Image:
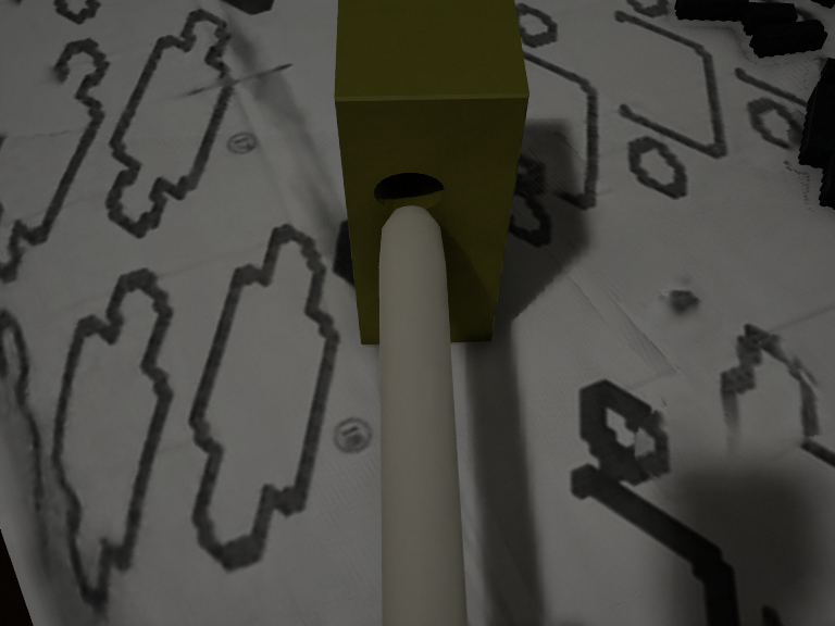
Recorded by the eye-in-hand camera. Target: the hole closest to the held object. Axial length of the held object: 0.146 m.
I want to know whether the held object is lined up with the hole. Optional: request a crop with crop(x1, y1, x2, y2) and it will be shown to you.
crop(230, 140, 570, 480)
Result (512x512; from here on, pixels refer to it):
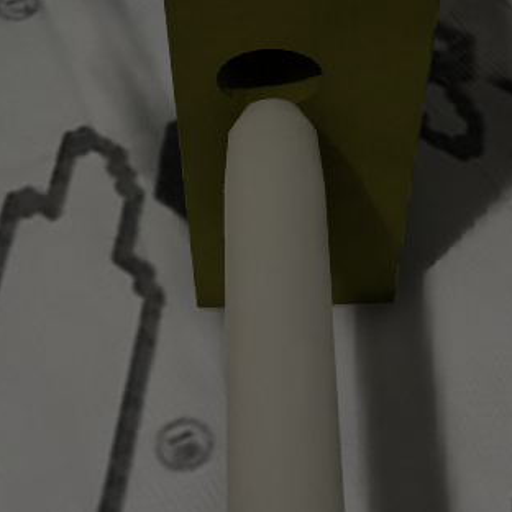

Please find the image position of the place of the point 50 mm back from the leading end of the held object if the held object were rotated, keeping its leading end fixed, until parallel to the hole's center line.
(284, 473)

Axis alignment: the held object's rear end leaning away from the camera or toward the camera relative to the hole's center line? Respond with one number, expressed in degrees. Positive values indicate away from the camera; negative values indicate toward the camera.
-1

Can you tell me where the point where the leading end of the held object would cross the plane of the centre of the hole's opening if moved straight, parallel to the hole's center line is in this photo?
(271, 95)

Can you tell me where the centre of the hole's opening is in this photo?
(270, 78)

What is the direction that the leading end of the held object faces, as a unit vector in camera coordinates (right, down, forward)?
[-0.03, -0.82, 0.57]

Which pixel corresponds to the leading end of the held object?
(271, 111)

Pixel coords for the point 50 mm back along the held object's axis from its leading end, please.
(285, 471)

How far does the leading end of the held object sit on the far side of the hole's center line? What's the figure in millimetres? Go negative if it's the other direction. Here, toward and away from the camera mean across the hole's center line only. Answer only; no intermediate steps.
3

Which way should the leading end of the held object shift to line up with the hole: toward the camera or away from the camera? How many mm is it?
Toward, 3 mm

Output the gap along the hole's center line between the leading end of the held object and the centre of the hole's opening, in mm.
3 mm
